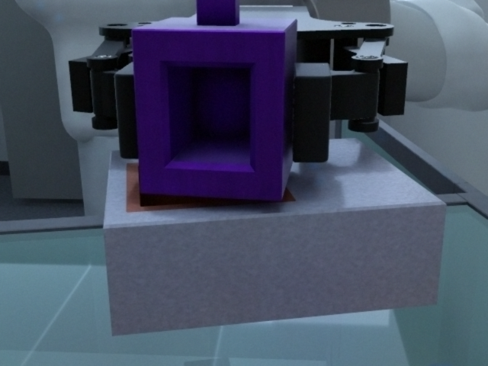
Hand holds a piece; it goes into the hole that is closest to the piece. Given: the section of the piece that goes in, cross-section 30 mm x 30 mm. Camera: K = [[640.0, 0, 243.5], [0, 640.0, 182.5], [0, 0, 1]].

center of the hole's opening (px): x=203, y=180
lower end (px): x=223, y=175
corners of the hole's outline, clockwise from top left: x=138, y=165, x=254, y=159, x=280, y=197, x=140, y=206
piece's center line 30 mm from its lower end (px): x=221, y=42
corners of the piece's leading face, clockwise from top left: x=176, y=154, x=293, y=159, x=281, y=201, x=139, y=194
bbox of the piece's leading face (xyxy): [139, 154, 293, 201]
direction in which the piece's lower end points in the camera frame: [0.00, 0.95, 0.32]
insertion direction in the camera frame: [0.01, 0.95, 0.32]
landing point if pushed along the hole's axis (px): x=223, y=188
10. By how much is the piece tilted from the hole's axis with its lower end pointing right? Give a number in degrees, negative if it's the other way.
0
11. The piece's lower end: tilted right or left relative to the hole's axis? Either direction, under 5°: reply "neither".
neither
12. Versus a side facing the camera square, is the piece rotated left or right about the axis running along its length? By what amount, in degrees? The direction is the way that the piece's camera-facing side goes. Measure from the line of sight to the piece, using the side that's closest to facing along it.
left, 11°
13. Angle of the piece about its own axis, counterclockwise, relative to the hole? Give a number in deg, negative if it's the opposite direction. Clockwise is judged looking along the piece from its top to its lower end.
-19
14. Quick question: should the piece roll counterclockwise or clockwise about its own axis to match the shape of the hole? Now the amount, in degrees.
counterclockwise, 19°
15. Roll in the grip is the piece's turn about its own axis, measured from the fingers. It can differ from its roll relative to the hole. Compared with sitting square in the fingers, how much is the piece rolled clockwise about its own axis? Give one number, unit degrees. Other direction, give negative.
5
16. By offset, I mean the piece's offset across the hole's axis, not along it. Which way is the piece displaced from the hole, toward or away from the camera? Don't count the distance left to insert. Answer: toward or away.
toward
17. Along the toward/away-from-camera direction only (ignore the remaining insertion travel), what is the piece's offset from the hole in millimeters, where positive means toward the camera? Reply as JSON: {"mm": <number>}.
{"mm": 6.1}
